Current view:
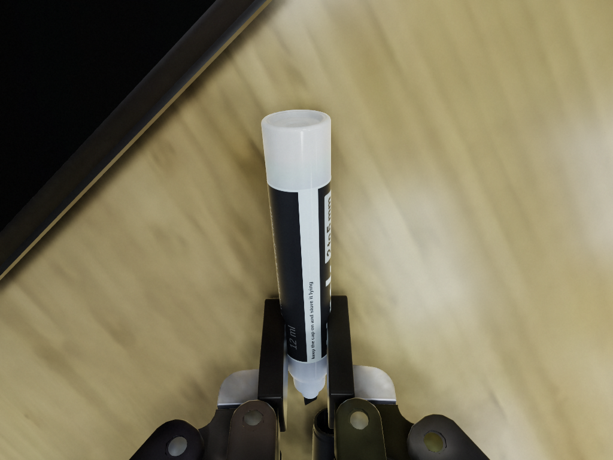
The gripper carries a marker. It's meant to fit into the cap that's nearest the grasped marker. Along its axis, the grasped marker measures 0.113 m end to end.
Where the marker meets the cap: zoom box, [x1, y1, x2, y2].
[230, 300, 380, 450]
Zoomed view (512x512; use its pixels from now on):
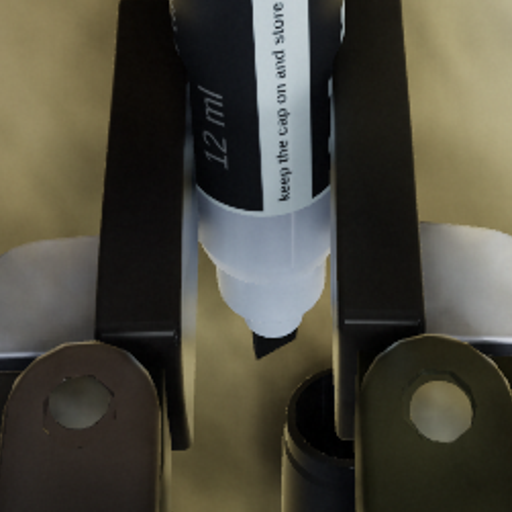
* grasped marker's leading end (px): (267, 352)
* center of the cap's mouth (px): (351, 413)
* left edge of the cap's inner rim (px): (294, 415)
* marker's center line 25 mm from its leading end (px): (259, 202)
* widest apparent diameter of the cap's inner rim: 113 px
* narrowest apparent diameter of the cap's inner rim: 88 px
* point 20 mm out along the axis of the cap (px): (346, 269)
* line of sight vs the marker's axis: 36.1 degrees
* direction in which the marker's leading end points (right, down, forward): [0.04, 0.86, 0.51]
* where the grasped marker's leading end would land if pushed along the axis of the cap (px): (269, 384)
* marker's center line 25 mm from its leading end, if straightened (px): (256, 171)

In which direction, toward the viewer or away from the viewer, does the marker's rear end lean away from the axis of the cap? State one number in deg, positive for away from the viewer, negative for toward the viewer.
-11.2

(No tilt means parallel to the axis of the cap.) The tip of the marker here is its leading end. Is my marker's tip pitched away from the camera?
Yes.

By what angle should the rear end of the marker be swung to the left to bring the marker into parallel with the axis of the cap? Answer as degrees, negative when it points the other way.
+0.6

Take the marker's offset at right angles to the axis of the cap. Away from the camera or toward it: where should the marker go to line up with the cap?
Toward it

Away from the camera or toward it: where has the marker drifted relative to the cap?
Away from it

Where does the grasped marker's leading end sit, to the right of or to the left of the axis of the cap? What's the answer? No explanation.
left

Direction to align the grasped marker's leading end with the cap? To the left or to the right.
right
